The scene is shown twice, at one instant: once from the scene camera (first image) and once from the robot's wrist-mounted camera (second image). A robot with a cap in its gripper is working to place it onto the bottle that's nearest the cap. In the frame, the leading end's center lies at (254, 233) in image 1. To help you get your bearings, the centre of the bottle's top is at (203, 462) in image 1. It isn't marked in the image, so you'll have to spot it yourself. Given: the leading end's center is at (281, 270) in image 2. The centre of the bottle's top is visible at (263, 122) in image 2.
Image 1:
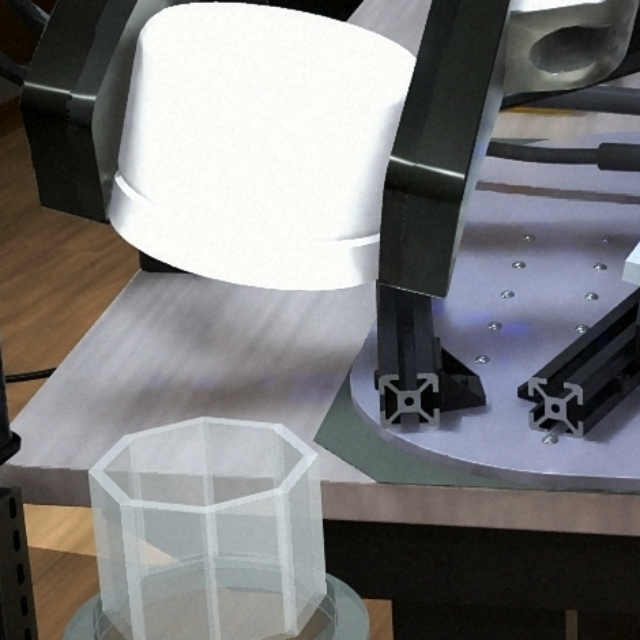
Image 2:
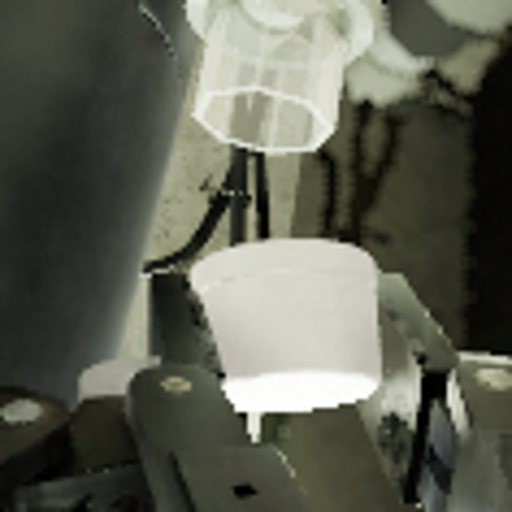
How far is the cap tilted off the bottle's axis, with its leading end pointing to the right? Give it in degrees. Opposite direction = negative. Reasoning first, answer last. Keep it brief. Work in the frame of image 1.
Leading end at (254, 233)
10 mm back along its center line: (269, 139)
If it were straight, that would be at (248, 137)
The difference has a component of 21.6 px to the right
At about 10.21 px/mm, that's 21.6 / 10.21 = 2.1 mm
Its rear end leans asin(2.1 / 10) = 12° that way, so its leading end points to the left
=> -12

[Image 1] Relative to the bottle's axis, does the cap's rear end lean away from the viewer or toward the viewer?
toward

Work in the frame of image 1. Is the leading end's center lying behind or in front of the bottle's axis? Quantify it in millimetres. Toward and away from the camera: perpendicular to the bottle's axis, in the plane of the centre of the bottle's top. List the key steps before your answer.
Image 1: leading end at (254, 233), bottle at (203, 462)
Image 2: leading end at (281, 270), bottle at (263, 122)
Let g be the gap along the axis, d the offset away from image 1's camera, and s the offset to the right in image 1
s ≈ 6.8 mm
In image 1 it looks 22.4 mm out along the axis: 0.91 g + 0.42 d - 0.01 s = 22.4
In image 2 it looks 22.3 mm out along the axis: 0.89 g - 0.44 d - 0.08 s = 22.3
Solving: g = 25.2 mm, d = -1.0 mm
=> 1.0 mm in front
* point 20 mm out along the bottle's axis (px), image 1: (189, 283)
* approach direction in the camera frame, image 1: [0.03, 0.92, 0.39]
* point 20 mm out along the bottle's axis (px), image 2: (244, 233)
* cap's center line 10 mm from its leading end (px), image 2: (285, 332)
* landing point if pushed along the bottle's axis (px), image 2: (304, 128)
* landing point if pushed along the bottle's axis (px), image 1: (269, 461)

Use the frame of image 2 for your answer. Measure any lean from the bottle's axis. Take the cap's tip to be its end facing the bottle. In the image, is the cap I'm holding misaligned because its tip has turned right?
No
